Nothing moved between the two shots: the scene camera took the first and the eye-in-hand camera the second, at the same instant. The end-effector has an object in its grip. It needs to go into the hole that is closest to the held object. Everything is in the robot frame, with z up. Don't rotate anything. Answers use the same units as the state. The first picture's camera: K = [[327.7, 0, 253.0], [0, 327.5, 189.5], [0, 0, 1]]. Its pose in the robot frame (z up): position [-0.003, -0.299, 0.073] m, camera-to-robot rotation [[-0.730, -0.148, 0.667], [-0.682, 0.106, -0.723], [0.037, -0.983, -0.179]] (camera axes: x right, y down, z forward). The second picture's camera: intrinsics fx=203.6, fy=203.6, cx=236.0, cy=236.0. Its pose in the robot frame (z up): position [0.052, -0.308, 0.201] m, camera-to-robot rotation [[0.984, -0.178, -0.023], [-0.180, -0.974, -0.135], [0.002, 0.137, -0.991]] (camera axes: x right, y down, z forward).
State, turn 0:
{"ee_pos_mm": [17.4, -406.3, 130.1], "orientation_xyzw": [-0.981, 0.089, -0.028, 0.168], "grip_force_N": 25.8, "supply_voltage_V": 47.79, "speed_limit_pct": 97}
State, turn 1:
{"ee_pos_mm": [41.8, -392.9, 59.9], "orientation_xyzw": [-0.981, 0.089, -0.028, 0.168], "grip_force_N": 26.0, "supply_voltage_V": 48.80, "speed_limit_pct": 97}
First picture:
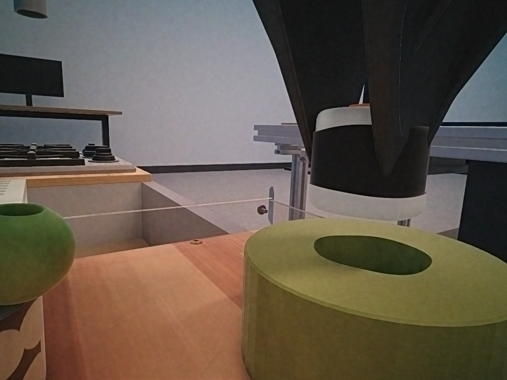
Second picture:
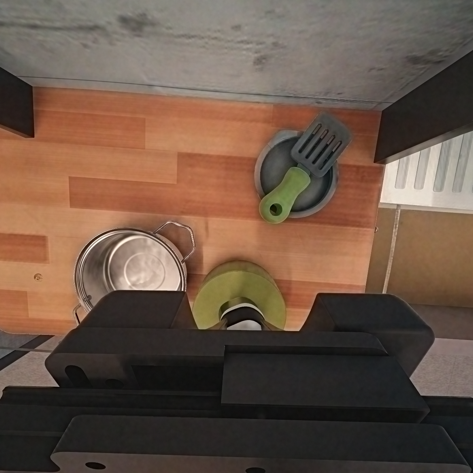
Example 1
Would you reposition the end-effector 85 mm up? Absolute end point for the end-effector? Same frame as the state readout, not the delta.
[41.8, -392.9, 144.9]

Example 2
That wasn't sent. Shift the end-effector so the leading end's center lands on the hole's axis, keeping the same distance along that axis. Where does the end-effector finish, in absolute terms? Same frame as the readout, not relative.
[38.8, -395.2, 59.9]
